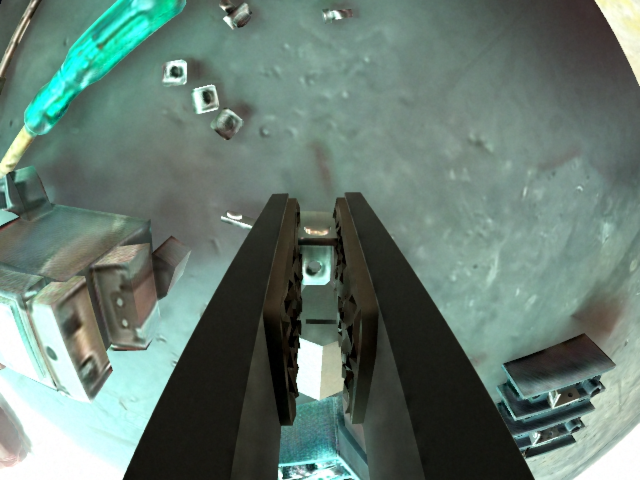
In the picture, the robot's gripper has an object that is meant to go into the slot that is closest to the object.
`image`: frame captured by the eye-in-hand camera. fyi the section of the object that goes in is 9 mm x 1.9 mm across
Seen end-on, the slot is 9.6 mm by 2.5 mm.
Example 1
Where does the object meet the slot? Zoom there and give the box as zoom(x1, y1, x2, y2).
zoom(220, 200, 390, 370)
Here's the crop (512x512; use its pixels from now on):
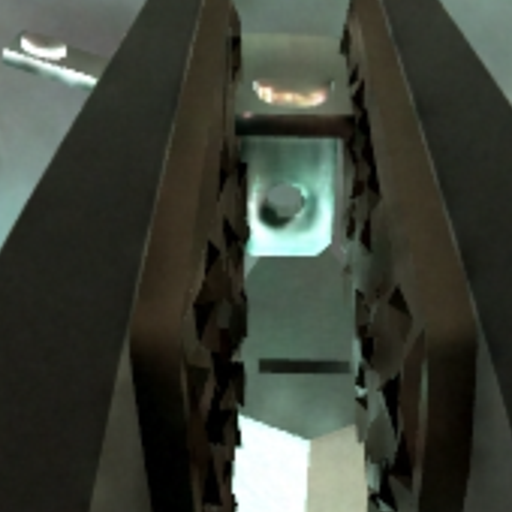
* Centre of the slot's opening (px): x=304, y=366
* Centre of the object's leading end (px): x=283, y=249
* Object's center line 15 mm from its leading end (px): x=287, y=112
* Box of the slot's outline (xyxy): [258, 358, 351, 374]
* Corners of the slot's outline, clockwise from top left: x=258, y=358, x=349, y=360, x=351, y=374, x=258, y=372
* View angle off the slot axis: 55°
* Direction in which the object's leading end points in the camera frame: [-0.04, 0.88, 0.47]
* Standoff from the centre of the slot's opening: 14.0 mm
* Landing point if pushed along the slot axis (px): x=278, y=367

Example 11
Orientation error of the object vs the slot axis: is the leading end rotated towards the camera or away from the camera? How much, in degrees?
8° away

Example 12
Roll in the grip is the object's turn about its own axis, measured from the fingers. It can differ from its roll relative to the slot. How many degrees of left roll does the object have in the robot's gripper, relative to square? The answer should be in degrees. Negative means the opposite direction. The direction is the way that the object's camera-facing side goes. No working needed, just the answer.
-1

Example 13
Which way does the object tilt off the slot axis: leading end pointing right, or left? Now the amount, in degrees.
0°
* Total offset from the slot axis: 2.7 mm
